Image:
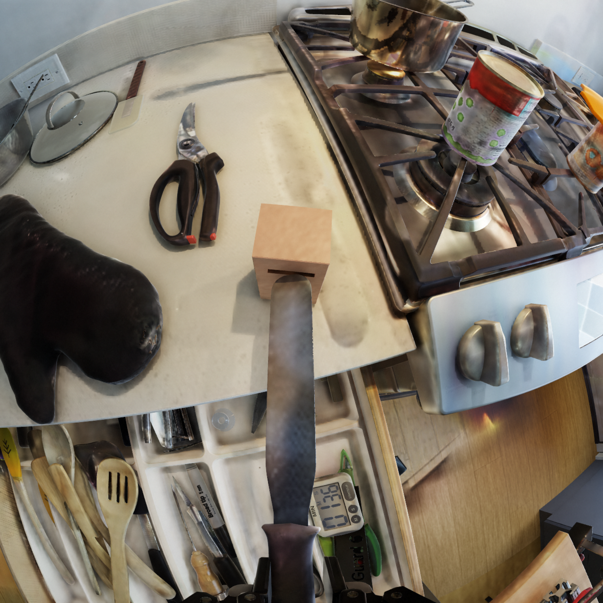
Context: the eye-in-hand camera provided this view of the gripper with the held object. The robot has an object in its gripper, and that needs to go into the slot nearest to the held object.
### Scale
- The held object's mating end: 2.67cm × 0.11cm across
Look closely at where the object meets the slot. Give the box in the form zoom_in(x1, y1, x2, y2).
zoom_in(220, 250, 390, 420)
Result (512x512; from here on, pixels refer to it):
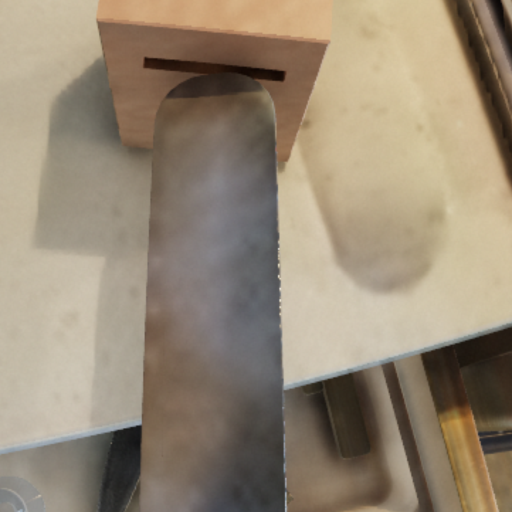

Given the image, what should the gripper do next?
Swing the object's back end 5° left and 8° away from the camera, pivoting on its leading end. Turn it 15° clockwise, as seen from its back end. Then guide it straight in.

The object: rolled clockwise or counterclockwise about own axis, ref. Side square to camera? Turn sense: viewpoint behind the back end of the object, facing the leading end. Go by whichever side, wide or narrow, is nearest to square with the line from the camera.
Counterclockwise
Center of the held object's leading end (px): (213, 74)
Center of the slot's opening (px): (213, 69)
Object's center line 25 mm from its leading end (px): (213, 178)
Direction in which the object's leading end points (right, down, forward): [-0.02, -0.90, 0.43]
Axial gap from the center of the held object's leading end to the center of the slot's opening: 1 mm
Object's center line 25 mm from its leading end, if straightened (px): (202, 183)
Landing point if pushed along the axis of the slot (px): (214, 68)
